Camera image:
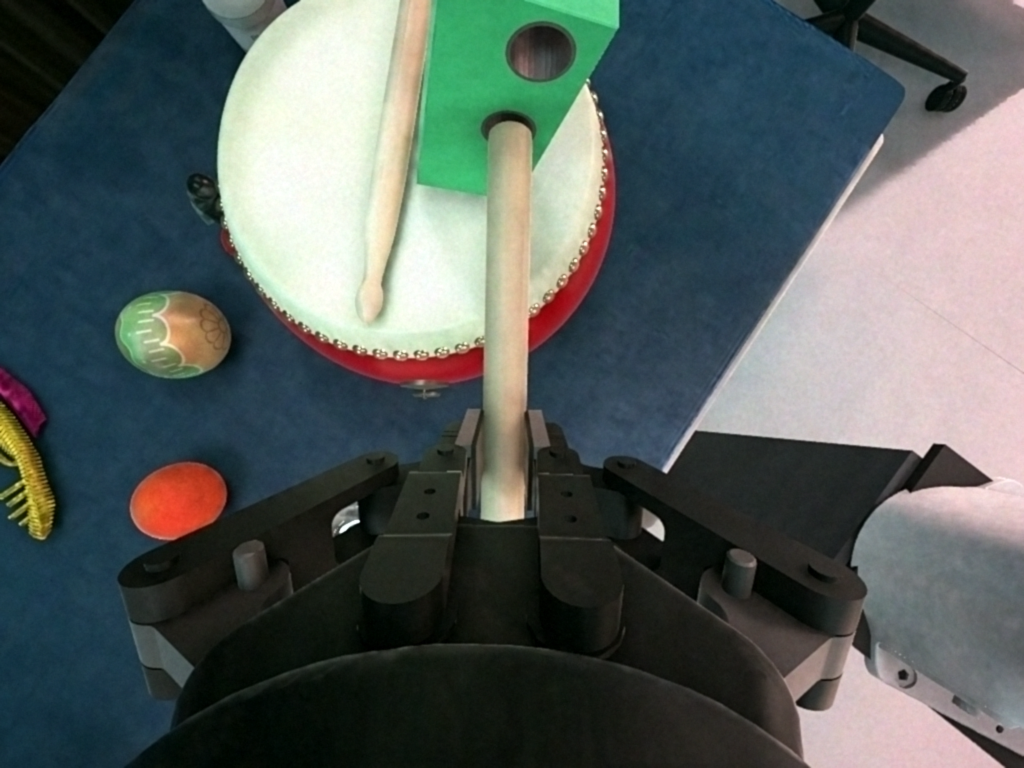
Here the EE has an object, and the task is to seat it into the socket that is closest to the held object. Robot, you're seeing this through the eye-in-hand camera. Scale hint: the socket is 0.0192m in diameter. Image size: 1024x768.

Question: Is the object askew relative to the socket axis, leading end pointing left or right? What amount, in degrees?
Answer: Left, 0.2°

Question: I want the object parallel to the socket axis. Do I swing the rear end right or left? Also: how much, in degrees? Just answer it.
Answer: Left, 0.2°

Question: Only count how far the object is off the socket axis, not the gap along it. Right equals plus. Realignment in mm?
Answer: -1 mm

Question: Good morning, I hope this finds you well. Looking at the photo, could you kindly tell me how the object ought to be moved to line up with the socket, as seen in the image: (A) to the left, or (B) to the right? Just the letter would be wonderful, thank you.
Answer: A

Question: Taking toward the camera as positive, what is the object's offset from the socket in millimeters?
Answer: 8 mm

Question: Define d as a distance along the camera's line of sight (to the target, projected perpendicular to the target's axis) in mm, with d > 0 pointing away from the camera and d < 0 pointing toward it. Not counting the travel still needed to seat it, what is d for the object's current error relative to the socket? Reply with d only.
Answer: -8

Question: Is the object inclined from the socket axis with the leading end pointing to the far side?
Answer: No

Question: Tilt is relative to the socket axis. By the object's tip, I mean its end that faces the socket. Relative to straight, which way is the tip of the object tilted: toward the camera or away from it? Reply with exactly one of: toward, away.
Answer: toward

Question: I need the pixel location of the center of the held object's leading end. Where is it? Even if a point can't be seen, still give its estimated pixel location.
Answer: x=510, y=129

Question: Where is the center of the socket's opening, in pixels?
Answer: x=508, y=130

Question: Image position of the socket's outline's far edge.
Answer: x=508, y=146

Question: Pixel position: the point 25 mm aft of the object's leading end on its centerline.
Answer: x=509, y=197

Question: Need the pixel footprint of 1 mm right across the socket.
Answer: 2.5

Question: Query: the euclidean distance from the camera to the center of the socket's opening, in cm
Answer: 19.2 cm

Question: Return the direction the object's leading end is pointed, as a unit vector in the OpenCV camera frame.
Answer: [0.02, -1.00, -0.03]

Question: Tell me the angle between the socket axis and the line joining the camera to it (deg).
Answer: 54.6°

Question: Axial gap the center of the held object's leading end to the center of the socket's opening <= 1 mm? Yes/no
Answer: No

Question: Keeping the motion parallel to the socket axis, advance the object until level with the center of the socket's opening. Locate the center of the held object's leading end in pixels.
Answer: x=510, y=116

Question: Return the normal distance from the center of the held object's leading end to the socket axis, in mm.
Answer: 8 mm
